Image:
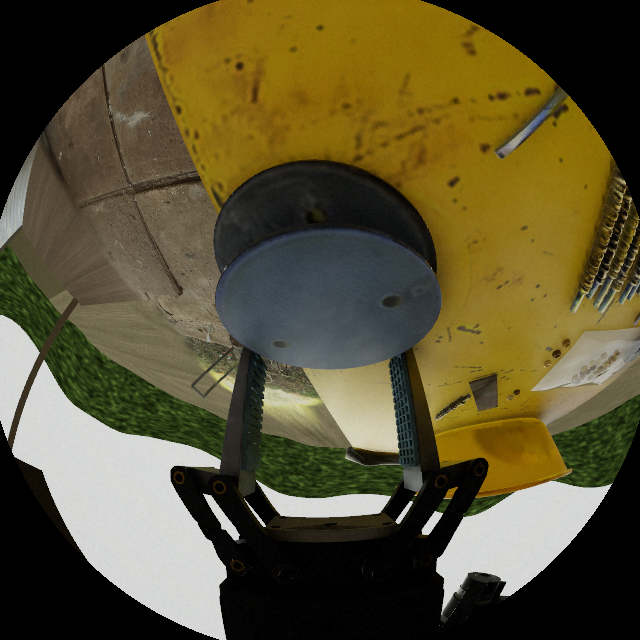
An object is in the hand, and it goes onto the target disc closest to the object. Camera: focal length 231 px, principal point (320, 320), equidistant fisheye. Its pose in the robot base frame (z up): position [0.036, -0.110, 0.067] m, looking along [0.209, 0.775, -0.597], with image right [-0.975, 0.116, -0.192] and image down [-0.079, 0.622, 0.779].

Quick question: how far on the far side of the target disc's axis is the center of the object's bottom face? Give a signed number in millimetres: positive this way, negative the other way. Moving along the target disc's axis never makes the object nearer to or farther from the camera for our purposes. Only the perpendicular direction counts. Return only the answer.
12
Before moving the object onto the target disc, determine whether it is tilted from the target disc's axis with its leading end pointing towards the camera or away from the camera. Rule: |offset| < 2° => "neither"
neither
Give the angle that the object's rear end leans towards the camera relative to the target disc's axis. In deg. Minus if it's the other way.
-1.3
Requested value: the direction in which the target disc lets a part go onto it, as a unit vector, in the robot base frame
[0.00, 0.00, -1.00]
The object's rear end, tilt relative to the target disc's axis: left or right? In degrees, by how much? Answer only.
Right, 10.0°
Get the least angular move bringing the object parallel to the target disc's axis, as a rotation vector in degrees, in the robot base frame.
[4, 9, 0]
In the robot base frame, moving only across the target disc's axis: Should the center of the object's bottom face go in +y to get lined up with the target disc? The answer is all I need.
No
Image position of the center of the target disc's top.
(317, 278)
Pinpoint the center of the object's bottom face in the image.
(328, 321)
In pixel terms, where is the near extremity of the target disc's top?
(342, 163)
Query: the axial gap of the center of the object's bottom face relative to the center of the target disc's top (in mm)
9 mm
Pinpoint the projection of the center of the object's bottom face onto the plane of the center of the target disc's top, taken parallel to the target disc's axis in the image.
(332, 303)
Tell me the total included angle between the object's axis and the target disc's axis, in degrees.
10.1°
